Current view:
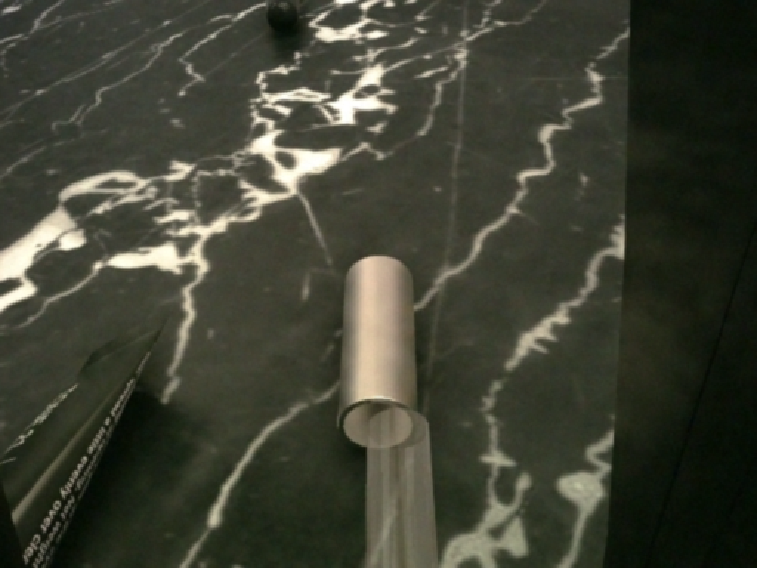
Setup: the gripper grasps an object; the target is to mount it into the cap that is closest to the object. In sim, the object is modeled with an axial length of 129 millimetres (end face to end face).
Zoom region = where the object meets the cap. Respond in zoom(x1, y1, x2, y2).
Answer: zoom(290, 348, 510, 568)
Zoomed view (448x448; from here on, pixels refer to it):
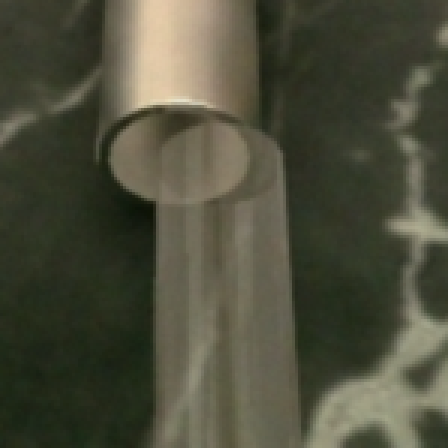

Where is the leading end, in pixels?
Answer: (220, 164)

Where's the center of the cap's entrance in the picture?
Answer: (179, 159)

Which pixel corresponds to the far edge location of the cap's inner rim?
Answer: (179, 205)

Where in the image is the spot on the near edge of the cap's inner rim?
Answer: (178, 111)

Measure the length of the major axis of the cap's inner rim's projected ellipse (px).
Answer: 139 px

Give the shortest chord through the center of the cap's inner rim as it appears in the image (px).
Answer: 92 px

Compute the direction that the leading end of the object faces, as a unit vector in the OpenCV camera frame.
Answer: [0.00, -0.66, 0.76]

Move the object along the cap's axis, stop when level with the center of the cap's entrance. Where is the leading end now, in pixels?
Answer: (219, 139)

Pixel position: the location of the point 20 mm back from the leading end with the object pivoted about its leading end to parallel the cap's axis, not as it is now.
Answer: (223, 371)

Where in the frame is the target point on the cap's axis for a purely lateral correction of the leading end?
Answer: (179, 184)

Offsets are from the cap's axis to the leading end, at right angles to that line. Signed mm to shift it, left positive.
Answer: 3.4 mm

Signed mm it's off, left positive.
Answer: -3.4 mm

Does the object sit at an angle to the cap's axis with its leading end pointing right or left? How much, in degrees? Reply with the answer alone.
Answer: Left, 0.5 degrees

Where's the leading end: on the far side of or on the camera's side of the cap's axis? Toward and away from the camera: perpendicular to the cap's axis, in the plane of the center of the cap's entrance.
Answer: Camera's side

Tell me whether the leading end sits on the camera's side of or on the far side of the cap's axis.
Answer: Camera's side
